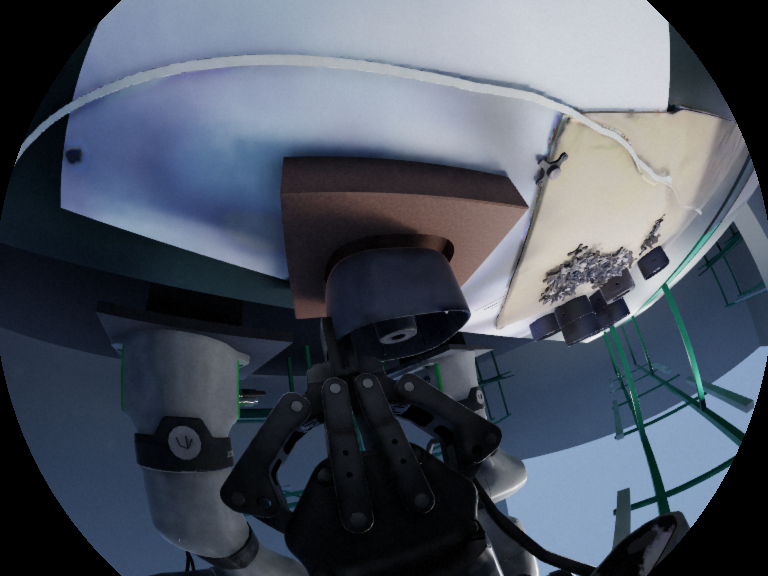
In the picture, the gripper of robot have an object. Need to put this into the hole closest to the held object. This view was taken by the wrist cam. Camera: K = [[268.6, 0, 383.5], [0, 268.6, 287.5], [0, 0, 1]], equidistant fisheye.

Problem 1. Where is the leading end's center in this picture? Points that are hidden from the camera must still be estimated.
(383, 281)
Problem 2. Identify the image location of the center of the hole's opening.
(387, 275)
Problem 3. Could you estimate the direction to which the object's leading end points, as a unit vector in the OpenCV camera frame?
[-0.22, -0.85, 0.47]
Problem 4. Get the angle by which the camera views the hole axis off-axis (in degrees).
61°
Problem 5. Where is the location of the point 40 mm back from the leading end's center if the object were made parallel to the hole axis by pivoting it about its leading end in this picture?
(396, 337)
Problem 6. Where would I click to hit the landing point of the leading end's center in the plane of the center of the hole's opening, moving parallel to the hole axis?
(382, 276)
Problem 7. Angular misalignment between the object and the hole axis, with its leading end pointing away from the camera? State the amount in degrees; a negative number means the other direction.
+1
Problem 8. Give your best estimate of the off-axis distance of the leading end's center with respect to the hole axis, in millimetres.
3.8 mm
